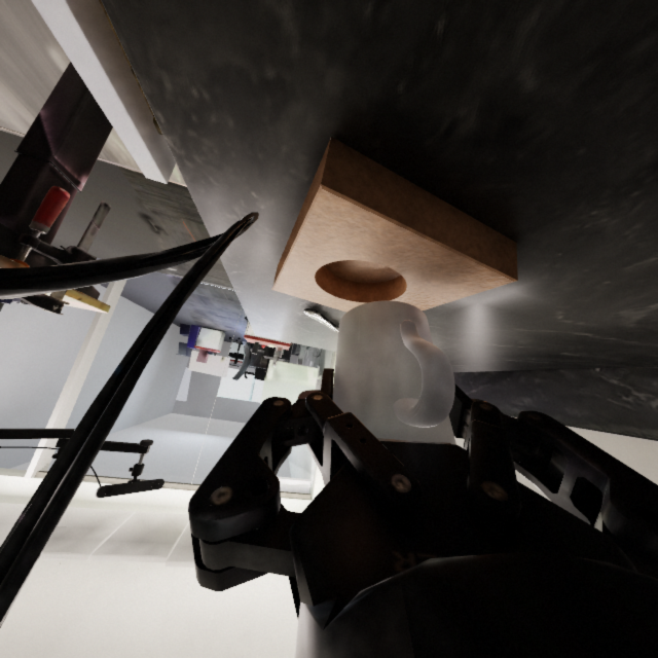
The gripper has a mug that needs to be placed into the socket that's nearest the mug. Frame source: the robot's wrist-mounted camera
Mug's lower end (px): [381, 324]
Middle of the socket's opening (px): [359, 285]
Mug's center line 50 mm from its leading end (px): [385, 390]
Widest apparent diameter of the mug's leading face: 87 px
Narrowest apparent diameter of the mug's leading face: 43 px
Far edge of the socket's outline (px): [359, 302]
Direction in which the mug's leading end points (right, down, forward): [0.06, -0.87, 0.48]
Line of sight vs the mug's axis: 60°
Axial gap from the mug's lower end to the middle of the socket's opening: 27.7 mm
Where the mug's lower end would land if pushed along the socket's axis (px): [385, 290]
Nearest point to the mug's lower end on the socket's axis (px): [354, 318]

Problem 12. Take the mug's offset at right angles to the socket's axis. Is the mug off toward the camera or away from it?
away

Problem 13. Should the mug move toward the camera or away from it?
toward

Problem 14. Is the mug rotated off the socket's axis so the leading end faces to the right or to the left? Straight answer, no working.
Left

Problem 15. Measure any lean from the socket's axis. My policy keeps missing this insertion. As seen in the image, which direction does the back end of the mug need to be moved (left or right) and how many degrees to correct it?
Left, 7 degrees

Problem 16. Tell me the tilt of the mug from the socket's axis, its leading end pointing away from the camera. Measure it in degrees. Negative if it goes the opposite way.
14

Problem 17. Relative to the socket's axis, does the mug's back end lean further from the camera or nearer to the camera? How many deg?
Nearer, 14°
